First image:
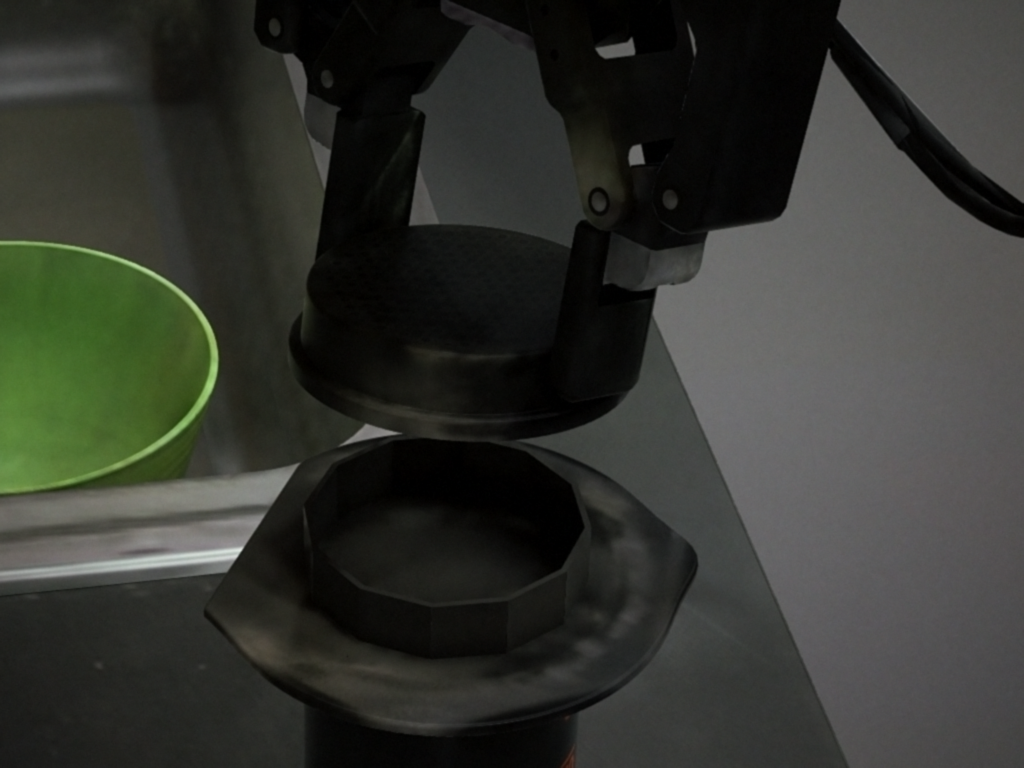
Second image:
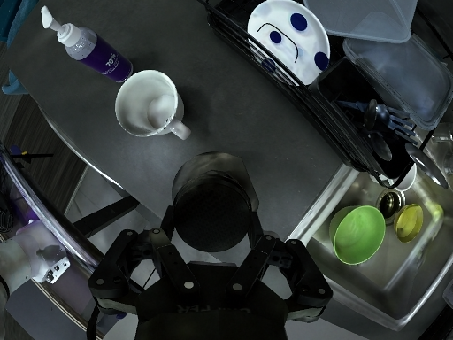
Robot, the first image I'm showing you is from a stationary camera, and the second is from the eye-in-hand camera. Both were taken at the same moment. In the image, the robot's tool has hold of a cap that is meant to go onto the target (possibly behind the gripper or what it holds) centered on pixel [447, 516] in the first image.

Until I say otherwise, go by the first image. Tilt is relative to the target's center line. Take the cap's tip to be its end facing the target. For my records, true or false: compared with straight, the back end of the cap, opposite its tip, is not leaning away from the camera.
False

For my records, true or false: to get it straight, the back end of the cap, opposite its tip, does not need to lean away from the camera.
True

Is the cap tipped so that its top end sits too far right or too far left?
right

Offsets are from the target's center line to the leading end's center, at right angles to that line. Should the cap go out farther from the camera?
No

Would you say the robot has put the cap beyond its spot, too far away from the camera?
Yes

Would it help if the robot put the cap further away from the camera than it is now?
No

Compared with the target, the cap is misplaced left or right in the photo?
Right

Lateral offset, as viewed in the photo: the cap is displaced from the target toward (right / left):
Right

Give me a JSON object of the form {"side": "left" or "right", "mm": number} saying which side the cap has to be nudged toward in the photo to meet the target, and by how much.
{"side": "left", "mm": 2.1}
